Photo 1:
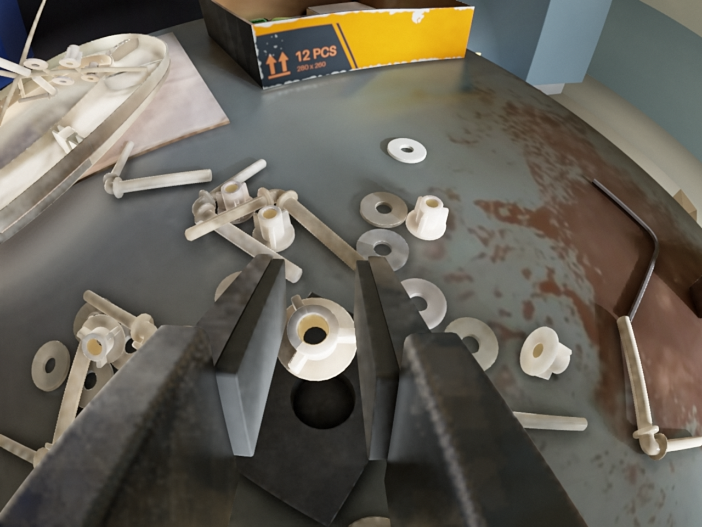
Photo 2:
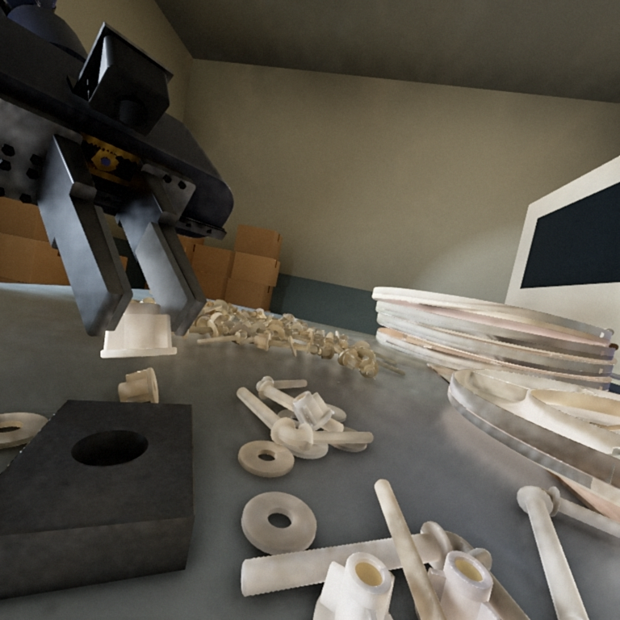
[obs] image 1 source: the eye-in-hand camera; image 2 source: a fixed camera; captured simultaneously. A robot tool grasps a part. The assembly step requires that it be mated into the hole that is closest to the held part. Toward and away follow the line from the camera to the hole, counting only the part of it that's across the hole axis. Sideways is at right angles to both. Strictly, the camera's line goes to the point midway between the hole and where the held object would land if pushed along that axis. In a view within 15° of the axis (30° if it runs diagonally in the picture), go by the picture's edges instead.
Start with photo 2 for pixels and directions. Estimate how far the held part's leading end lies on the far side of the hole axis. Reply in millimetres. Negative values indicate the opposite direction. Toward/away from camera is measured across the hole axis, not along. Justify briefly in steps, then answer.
Photo 2: leading end at (140, 355), hole at (112, 446)
Photo 1: leading end at (315, 339), hole at (322, 397)
Let g be the gap along the axis, d the offset away from photo 2's camera, and s the offset to the right in photo 2
s ≈ 4.3 mm
In photo 2 it looks 29.7 mm out along the axis: 0.87 g + 0.5 d - 0.01 s = 29.7
In photo 1 it looks 16.9 mm out along the axis: 0.26 g - 0.84 d + 0.48 s = 16.9
Solving: g = 37.6 mm, d = -6.0 mm
So: -6.0

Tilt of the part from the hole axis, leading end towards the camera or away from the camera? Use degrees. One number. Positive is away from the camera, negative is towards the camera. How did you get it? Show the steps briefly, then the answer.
Leading end at (140, 355)
10 mm back along its center line: (141, 327)
If it were straight, that would be at (145, 328)
The difference has a component of 1.5 px away from the camera
At about 0.57 px/mm, that's 1.5 / 0.57 = 2.6 mm
Its tail end leans asin(2.6 / 10) = 15° that way, so its leading end points towards the camera
So: -15

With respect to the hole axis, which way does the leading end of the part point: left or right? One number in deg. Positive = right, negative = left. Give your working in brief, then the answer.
Leading end at (140, 355)
10 mm back along its center line: (141, 327)
If it were straight, that would be at (145, 328)
The difference has a component of 4.1 px left
At about 3.14 px/mm, that's 4.1 / 3.14 = 1.3 mm
Its tail end leans asin(1.3 / 10) = 7° that way, so its leading end points right
So: 7
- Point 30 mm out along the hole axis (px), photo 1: (320, 372)
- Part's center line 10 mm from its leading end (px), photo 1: (314, 334)
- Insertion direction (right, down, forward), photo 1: [-0.05, 0.60, 0.80]
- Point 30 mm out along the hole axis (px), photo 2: (124, 370)
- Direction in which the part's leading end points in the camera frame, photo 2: [0.04, 0.99, -0.10]
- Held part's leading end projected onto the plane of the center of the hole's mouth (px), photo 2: (123, 454)
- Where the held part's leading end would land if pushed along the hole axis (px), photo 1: (319, 379)

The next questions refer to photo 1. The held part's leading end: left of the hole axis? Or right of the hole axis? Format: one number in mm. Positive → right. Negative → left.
-0.5

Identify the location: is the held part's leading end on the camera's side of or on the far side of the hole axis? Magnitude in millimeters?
7.5 mm to the far side
